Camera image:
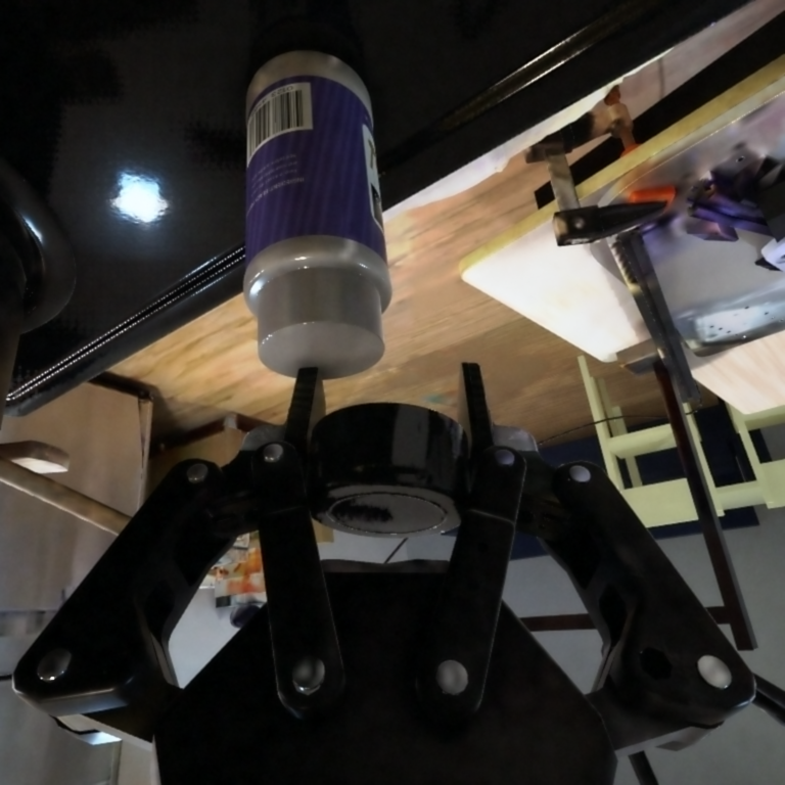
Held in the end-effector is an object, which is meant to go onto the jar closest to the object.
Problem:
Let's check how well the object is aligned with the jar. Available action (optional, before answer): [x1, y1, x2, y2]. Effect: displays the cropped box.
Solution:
[160, 200, 580, 620]
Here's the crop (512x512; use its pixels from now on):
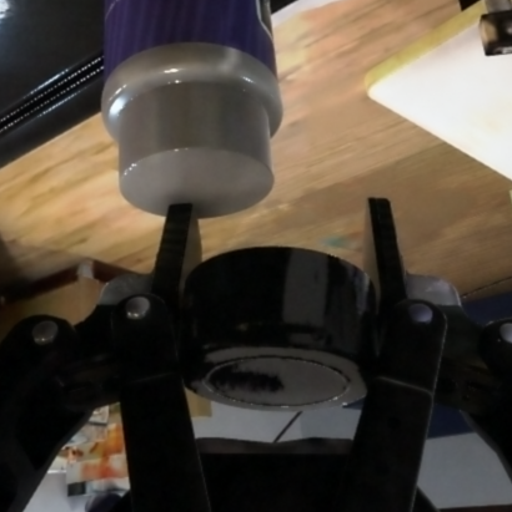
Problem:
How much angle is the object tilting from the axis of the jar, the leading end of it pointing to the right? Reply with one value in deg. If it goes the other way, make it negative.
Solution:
+8
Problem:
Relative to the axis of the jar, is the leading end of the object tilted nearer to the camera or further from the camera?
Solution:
Further
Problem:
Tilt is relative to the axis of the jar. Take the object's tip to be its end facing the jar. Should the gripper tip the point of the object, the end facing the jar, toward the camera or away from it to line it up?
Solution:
Toward the camera
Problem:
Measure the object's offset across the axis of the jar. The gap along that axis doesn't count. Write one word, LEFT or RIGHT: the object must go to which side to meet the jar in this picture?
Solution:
LEFT
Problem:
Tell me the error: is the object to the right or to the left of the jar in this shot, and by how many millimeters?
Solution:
To the right, 18 millimeters
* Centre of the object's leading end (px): (279, 294)
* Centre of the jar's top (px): (198, 187)
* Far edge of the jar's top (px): (204, 219)
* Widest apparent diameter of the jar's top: 156 px
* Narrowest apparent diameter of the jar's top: 71 px
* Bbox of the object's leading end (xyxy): [185, 245, 374, 333]
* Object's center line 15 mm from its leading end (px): (277, 354)
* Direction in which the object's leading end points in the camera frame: [0.03, -0.84, 0.54]
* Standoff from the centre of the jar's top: 30 mm
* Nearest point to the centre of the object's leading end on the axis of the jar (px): (204, 301)
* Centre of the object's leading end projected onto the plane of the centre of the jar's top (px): (268, 182)
